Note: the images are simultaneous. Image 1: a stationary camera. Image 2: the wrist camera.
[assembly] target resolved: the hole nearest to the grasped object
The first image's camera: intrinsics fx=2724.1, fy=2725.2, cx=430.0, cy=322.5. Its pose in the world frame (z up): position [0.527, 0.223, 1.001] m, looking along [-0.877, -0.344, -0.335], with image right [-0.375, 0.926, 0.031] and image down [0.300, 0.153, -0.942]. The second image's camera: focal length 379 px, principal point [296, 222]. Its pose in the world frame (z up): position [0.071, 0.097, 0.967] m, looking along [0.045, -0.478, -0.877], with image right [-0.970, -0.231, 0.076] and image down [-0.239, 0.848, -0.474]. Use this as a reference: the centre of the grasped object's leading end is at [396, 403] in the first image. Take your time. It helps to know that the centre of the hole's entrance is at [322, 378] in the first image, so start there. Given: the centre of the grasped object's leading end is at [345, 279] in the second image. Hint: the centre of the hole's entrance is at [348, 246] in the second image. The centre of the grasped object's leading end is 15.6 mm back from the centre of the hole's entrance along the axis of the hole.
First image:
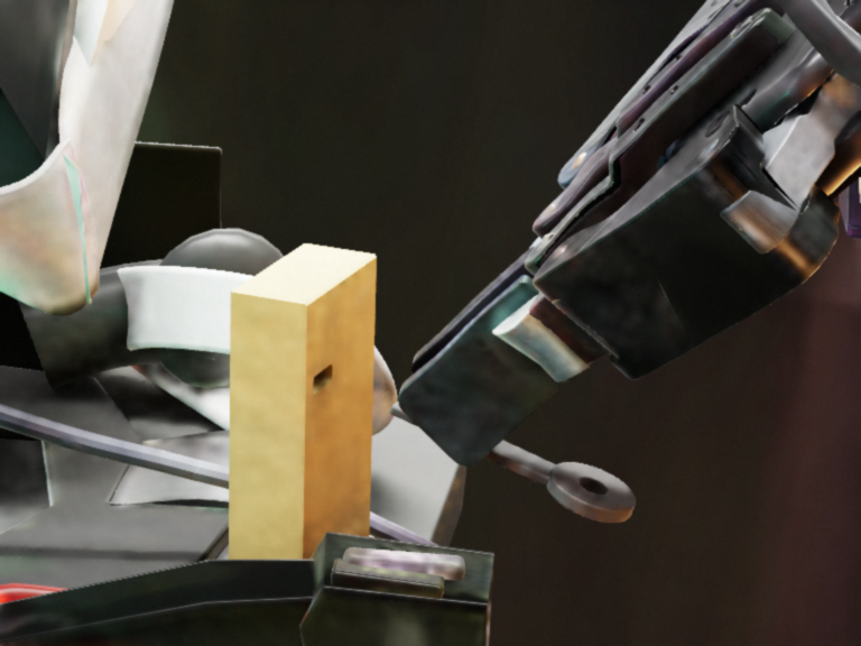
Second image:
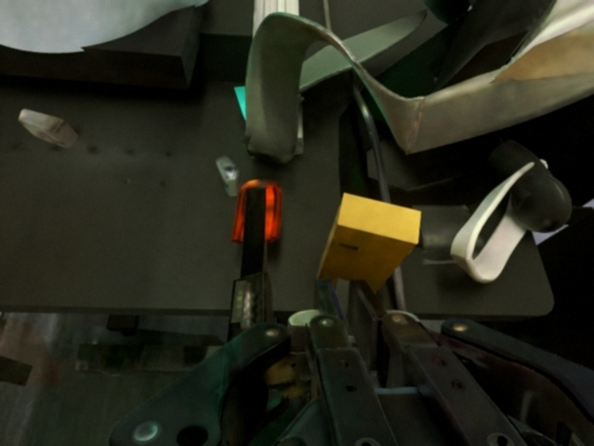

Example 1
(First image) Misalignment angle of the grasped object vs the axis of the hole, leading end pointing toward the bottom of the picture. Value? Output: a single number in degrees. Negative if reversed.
-15
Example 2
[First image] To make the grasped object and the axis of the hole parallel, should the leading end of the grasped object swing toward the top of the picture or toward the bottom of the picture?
down
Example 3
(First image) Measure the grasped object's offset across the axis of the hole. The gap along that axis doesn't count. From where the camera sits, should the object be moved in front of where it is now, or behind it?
in front
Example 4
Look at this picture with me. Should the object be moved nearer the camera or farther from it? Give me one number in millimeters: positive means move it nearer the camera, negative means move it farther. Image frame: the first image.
+3 mm
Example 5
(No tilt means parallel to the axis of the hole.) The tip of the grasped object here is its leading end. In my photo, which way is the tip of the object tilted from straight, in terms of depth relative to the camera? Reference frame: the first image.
Toward the camera
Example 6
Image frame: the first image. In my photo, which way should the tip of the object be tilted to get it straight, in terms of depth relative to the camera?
Away from the camera
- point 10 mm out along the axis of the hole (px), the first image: [368, 386]
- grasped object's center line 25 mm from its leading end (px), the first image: [507, 455]
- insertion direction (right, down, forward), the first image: [-0.93, -0.15, 0.34]
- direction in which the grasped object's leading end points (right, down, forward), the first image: [-0.89, -0.40, 0.22]
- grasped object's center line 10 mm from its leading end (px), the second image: [341, 301]
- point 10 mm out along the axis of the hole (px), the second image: [344, 265]
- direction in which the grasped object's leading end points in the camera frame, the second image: [0.22, -0.95, 0.21]
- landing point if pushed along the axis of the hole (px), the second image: [350, 250]
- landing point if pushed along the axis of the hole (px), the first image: [326, 391]
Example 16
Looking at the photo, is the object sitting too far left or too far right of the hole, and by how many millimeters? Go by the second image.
Too far right, 2 mm
